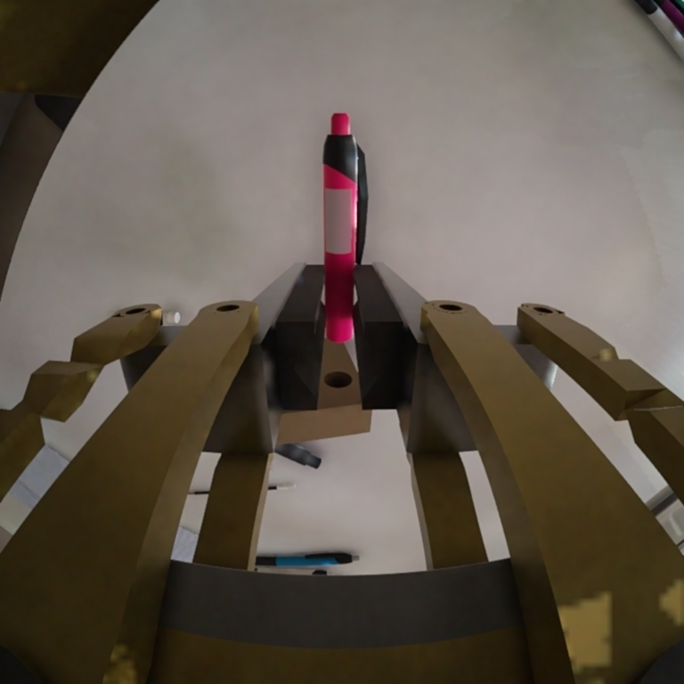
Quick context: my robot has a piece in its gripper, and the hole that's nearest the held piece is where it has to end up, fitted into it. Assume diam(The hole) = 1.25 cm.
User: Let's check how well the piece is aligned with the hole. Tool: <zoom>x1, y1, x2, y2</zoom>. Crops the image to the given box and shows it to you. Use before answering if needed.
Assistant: <zoom>220, 180, 450, 410</zoom>
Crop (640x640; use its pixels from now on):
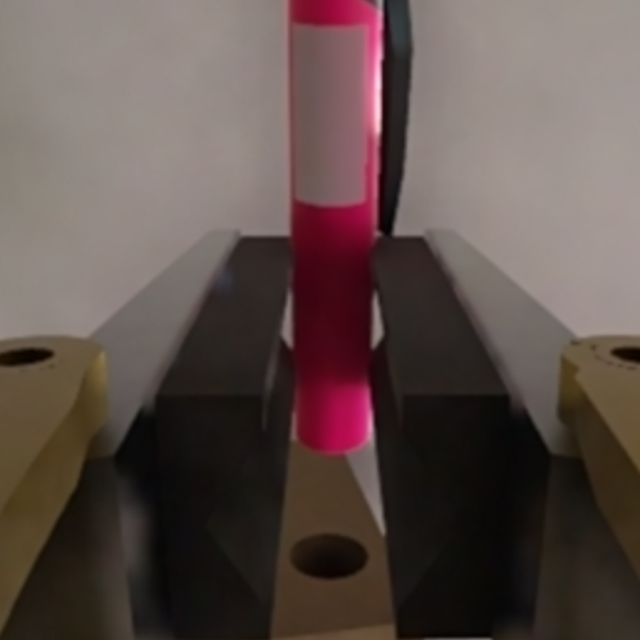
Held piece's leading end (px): (332, 431)
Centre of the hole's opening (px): (328, 555)
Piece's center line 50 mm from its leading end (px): (333, 89)
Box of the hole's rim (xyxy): [288, 533, 368, 579]
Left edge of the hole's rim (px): (288, 555)
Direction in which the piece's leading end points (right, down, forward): [-0.01, 0.81, 0.59]
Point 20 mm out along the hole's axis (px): (330, 443)
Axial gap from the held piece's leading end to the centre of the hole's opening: 22.3 mm
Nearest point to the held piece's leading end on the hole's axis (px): (331, 430)
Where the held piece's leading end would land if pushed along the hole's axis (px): (329, 557)
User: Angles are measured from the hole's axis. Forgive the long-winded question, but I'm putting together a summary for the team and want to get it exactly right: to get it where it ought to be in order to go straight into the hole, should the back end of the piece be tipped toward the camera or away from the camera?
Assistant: Away
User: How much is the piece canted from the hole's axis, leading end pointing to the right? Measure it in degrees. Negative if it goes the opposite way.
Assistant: 1
